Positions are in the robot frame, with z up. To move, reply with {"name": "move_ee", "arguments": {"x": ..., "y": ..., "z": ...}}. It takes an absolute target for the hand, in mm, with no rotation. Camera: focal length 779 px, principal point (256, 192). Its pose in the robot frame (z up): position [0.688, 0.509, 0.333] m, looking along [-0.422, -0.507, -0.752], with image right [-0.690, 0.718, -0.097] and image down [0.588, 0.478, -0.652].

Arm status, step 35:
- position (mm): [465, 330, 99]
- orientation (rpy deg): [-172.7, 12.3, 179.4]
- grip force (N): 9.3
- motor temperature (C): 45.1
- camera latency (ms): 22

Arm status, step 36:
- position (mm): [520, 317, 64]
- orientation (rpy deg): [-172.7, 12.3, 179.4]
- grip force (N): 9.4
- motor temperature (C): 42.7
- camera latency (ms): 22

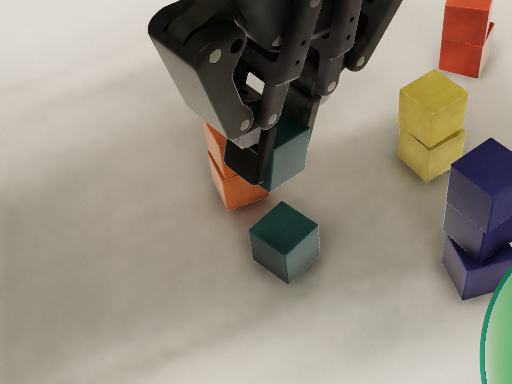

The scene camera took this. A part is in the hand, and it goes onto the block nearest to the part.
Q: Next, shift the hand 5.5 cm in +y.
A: {"name": "move_ee", "arguments": {"x": 520, "y": 372, "z": 64}}
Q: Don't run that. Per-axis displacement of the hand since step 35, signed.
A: [55, -13, -35]
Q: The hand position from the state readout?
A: [520, 317, 64]
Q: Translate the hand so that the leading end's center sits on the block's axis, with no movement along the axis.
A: {"name": "move_ee", "arguments": {"x": 523, "y": 326, "z": 64}}
